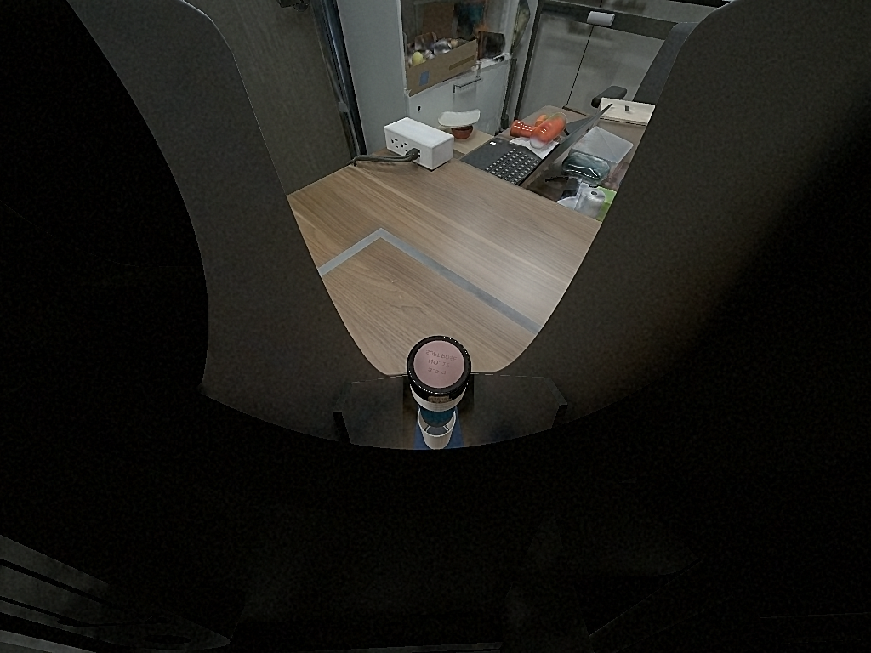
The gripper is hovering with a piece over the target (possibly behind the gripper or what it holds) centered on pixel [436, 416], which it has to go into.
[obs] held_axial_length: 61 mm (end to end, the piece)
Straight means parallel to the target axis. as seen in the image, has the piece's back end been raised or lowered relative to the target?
it's been lowered.
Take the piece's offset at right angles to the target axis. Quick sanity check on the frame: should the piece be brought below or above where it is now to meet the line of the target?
Below
